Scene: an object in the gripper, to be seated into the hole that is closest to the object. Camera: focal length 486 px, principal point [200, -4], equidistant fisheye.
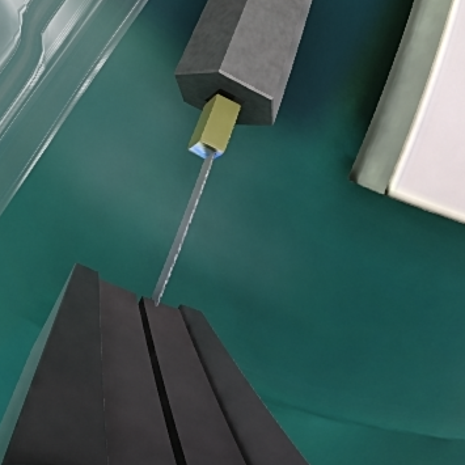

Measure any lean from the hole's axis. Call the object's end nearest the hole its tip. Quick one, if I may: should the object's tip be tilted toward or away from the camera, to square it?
Toward
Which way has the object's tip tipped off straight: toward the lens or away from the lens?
Away from the lens, by 2°.
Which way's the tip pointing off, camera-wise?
Away from the camera.
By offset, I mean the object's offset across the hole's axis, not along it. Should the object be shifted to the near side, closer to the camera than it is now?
No
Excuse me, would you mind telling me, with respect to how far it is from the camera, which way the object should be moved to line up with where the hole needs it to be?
Farther from the camera
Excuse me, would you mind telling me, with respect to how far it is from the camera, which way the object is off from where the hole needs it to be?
Too near the camera
